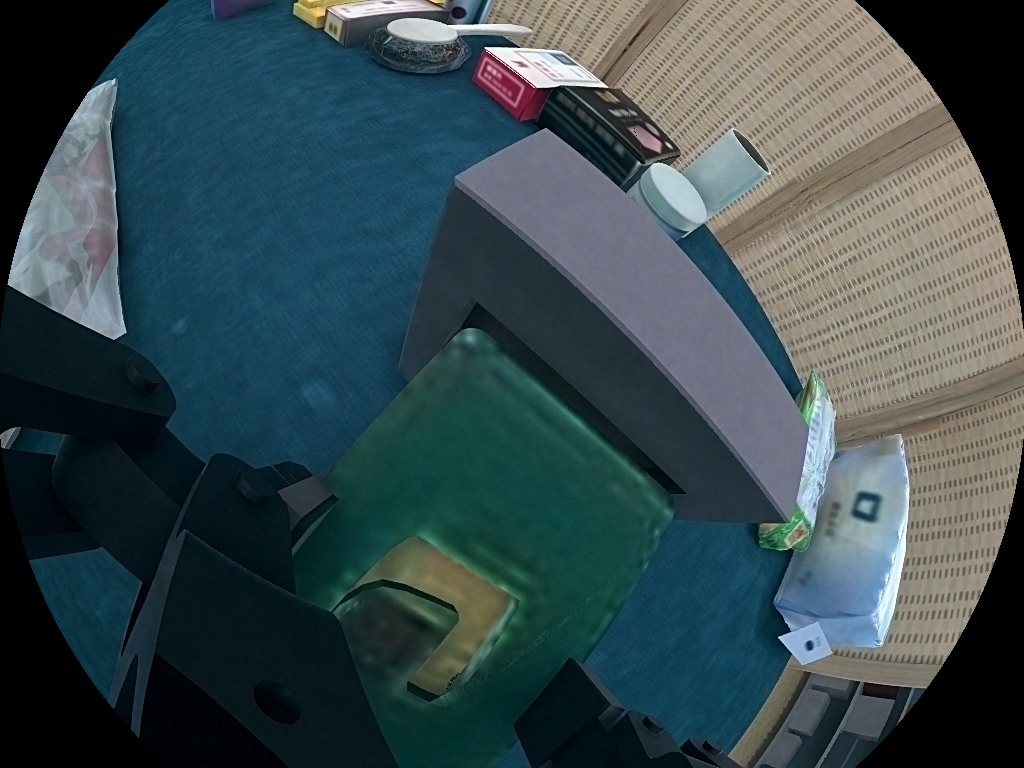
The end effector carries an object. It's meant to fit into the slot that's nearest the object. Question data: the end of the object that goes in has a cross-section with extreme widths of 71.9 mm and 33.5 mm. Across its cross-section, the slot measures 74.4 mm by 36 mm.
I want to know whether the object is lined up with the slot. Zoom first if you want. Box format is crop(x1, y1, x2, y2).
crop(160, 120, 790, 750)
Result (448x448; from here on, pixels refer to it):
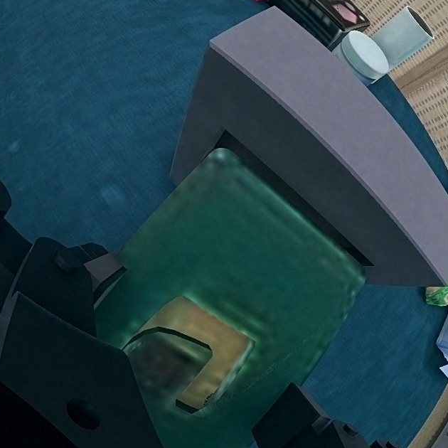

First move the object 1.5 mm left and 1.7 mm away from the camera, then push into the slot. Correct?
Not yet. That move goes the wrong way. Shift the object 1.5 mm left and 1.7 mm towards the camera. Then slide it straight in.

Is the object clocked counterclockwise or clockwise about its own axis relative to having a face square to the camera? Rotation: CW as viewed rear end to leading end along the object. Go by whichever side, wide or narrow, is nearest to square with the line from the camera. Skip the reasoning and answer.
Clockwise
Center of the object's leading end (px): (282, 221)
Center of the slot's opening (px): (283, 212)
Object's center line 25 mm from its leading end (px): (245, 276)
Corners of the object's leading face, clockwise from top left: (224, 144), (367, 269), (317, 268), (204, 176)
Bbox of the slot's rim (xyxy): [198, 125, 374, 265]
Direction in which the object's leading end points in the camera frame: [0.55, -0.73, 0.41]
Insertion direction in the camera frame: [0.55, -0.72, 0.41]
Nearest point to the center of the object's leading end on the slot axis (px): (279, 218)
